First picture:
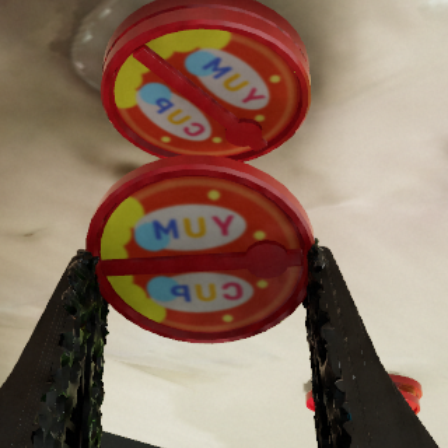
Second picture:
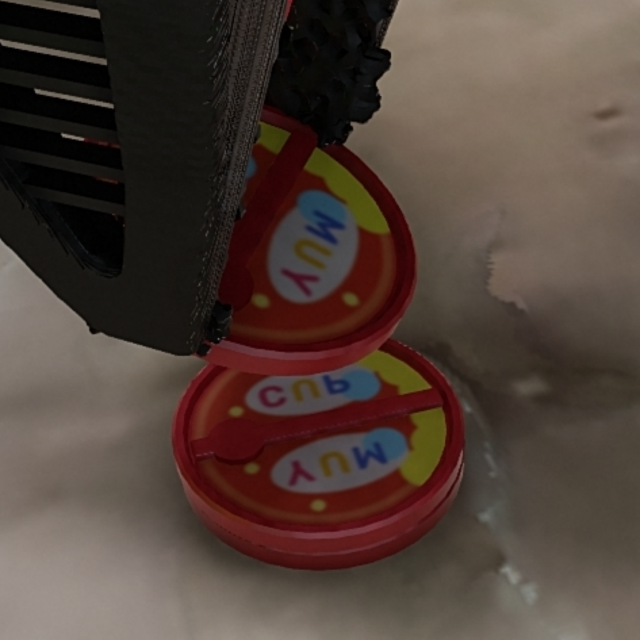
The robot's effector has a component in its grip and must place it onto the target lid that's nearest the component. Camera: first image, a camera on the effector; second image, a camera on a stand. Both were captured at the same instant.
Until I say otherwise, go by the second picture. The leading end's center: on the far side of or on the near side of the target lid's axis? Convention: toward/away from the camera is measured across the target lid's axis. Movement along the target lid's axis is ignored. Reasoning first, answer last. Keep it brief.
The second picture: leading end at (249, 236), target lid at (320, 420)
The first picture: leading end at (200, 252), target lid at (205, 104)
Let g be the gap along the axis, d the offset away from the second picture's camera, and s the offset to the right in the second picture
s ≈ -8.3 mm
In the second picture it looks 27.3 mm out along the axis: 0.69 g + 0.72 d + 0.03 s = 27.3
In the first picture it looks 0.5 mm across the axis (right is positive): -0.84 d - 0.54 s = 0.5
Solving: g = 35.0 mm, d = 4.7 mm
Answer: far side
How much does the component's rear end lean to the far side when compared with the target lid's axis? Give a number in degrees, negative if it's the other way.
-10
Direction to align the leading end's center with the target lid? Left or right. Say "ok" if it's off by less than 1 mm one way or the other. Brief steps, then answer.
Leading end at (249, 236), target lid at (320, 420)
Gap along the axis ≈ 34.9 mm
Pushed straight on, it lands at (269, 403)
Its miss has a component of 48.9 px left
Scale that way ≈ 5.87 px/mm
Offset = 48.9 / 5.87 = 8.3 mm
Answer: right
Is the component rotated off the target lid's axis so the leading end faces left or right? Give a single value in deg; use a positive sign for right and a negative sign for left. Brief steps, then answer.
Leading end at (249, 236)
10 mm back along its center line: (267, 186)
If it were straight, that would be at (242, 176)
The difference has a component of 24.0 px right
At about 7.34 px/mm, that's 24.0 / 7.34 = 3.3 mm
Its rear end leans asin(3.3 / 10) = 19° that way, so its leading end points left
Answer: -19
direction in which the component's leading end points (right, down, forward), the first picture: [0.09, -0.58, 0.81]
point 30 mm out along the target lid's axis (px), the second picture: (311, 280)
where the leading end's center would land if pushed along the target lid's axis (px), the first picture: (205, 131)
